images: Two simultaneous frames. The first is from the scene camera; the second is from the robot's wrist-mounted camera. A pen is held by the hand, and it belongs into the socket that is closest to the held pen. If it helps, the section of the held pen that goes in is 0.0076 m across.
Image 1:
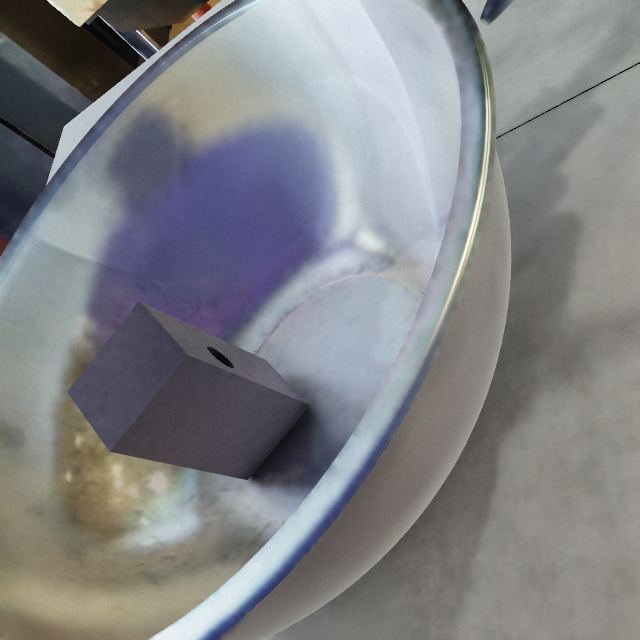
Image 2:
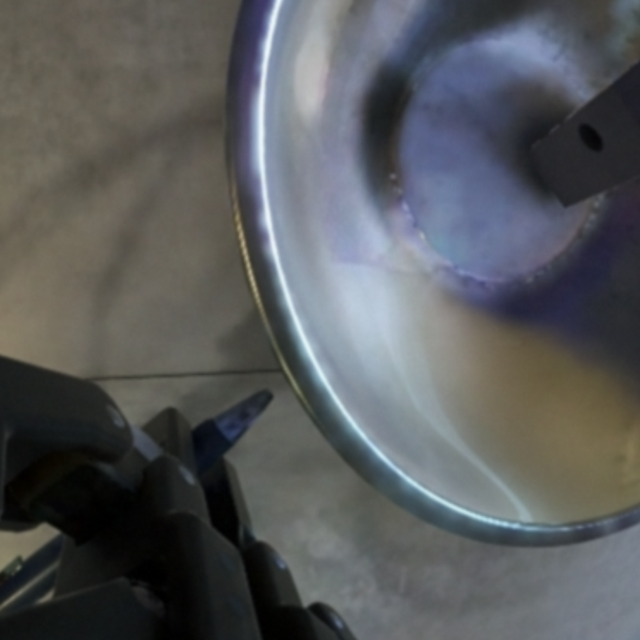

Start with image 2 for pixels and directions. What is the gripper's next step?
Swing the pen's tail end 2° toward the top of the picture and 5° to the far side, pivoting on its leading end. Move the pen 4 mm to the far side. Then guide it straight in.

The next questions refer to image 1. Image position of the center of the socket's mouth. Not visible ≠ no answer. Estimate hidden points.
(220,357)

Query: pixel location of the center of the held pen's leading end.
(484,21)

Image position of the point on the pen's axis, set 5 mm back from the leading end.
(495,5)

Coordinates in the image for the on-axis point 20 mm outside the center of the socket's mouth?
(266,301)

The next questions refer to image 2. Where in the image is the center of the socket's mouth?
(590,137)

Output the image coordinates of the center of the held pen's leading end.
(270,392)

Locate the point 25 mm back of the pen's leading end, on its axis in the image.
(193,455)

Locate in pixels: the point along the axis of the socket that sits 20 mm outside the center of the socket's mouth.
(545,176)

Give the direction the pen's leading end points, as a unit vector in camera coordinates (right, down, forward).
[0.77, -0.64, -0.01]

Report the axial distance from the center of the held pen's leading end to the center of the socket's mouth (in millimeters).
113 mm

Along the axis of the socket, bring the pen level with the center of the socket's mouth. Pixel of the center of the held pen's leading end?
(595,131)

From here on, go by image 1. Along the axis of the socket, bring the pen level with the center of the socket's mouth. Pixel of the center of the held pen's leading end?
(214,355)

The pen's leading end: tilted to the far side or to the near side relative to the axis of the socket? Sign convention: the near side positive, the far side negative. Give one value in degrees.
-3
